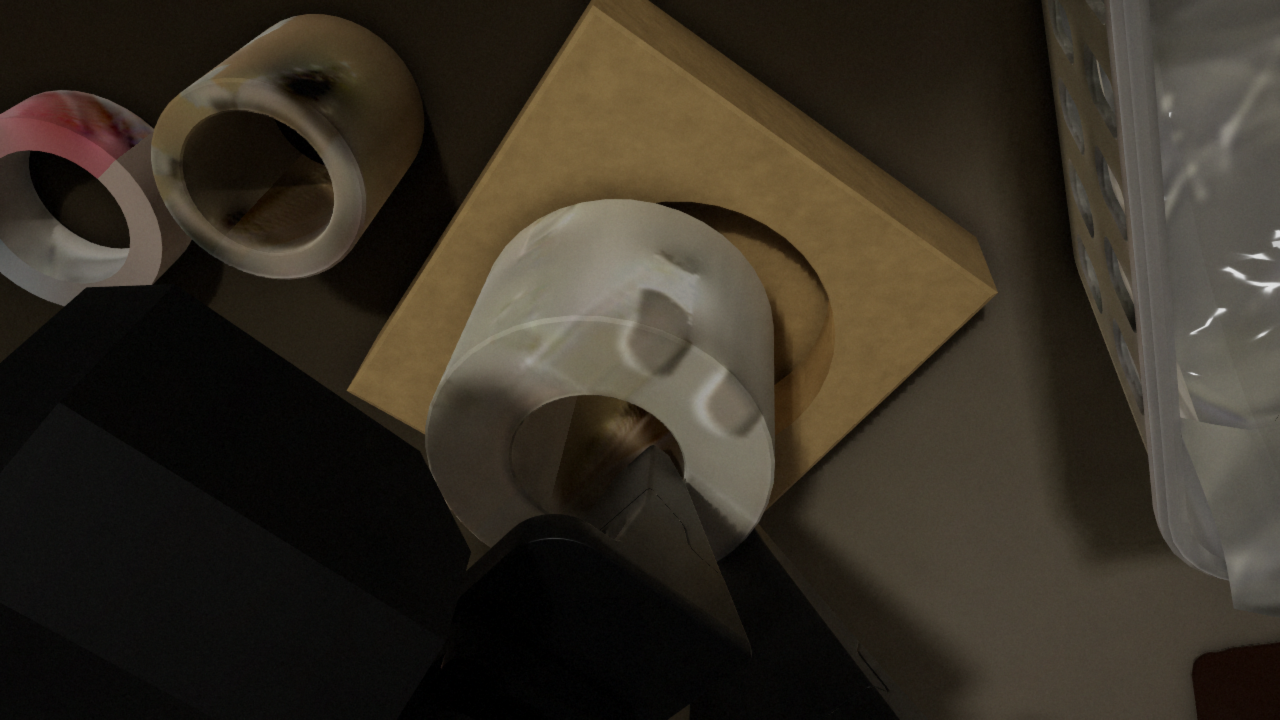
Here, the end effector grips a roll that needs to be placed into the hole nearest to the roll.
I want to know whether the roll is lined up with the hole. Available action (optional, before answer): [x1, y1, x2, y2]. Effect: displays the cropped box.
[320, 0, 1040, 720]
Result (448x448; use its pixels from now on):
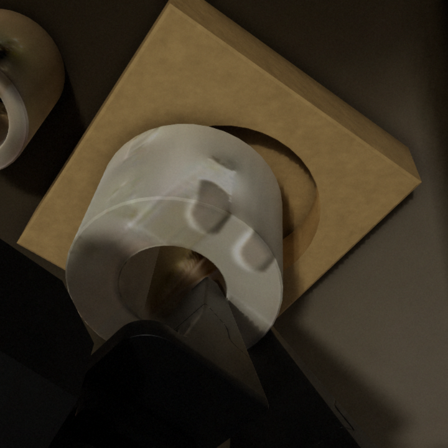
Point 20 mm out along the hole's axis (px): (220, 246)
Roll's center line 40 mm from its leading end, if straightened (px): (174, 285)
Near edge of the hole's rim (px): (238, 126)
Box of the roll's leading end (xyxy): [100, 124, 281, 278]

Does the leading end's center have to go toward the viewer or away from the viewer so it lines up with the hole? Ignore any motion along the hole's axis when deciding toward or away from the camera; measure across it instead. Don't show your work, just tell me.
Away

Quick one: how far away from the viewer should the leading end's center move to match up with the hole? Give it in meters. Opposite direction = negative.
0.004
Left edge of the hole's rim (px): (130, 197)
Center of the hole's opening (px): (224, 212)
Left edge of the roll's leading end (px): (99, 193)
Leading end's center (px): (190, 207)
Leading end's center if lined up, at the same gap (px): (222, 223)
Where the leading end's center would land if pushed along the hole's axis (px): (192, 196)
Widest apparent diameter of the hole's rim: 190 px
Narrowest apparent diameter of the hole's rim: 159 px
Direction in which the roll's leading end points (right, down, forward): [0.10, -0.56, 0.82]

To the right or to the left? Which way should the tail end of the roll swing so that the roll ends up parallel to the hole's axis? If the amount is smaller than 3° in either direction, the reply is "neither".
neither
